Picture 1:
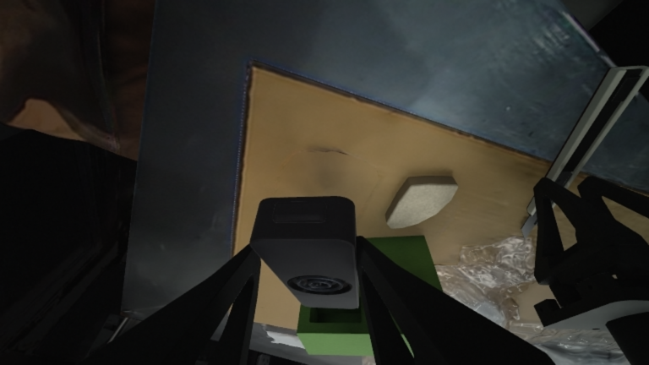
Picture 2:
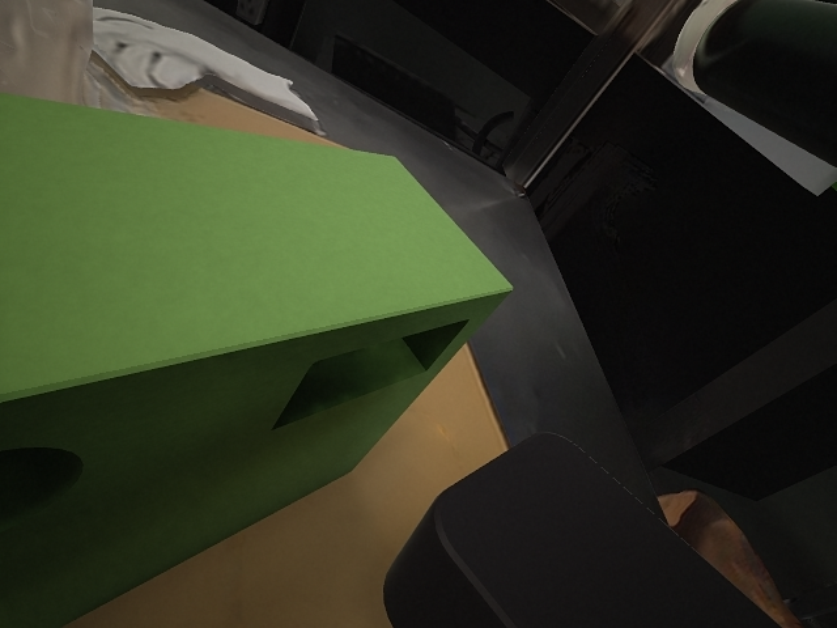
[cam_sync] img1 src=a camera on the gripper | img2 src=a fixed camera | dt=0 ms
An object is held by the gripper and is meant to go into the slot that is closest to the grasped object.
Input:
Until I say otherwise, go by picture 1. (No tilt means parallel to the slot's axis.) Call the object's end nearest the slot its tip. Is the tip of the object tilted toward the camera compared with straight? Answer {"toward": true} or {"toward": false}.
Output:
{"toward": false}
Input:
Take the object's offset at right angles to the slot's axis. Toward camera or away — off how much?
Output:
1.7 mm toward the camera.
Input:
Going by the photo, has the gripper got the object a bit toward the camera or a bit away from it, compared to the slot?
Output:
A bit toward the camera, 1.7 mm.
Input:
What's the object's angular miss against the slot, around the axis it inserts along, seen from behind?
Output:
2 degrees clockwise
